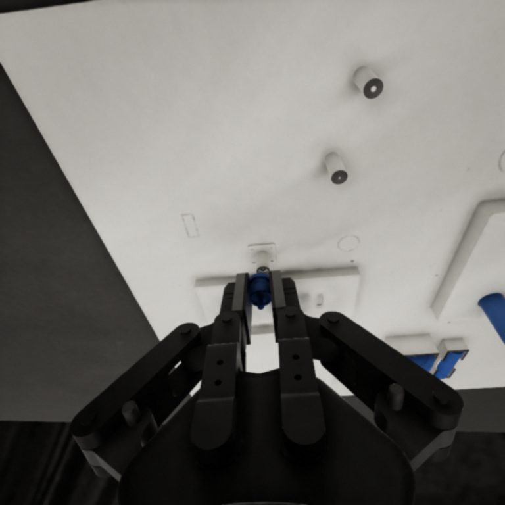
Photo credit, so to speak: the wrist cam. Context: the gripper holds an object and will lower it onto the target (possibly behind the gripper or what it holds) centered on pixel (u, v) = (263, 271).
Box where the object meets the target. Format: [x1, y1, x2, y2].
[210, 240, 310, 340]
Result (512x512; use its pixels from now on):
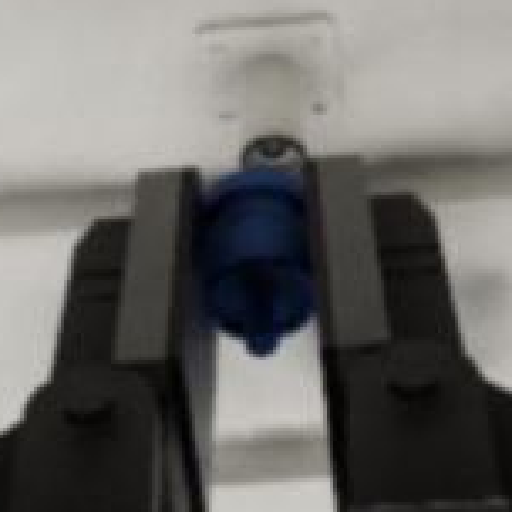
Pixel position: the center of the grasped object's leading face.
(257, 213)
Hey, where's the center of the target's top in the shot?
(273, 162)
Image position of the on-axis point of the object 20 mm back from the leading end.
(262, 333)
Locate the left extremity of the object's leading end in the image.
(196, 215)
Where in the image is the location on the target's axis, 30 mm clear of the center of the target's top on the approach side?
(283, 362)
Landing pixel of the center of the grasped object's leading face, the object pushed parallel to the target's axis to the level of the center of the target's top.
(254, 146)
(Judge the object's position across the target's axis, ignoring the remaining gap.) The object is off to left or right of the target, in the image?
Left
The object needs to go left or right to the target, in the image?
Right
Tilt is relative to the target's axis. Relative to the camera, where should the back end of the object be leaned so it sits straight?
Away from the camera
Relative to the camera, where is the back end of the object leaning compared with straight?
Toward the camera
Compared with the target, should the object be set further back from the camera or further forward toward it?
Further back
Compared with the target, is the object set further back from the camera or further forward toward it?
Further forward
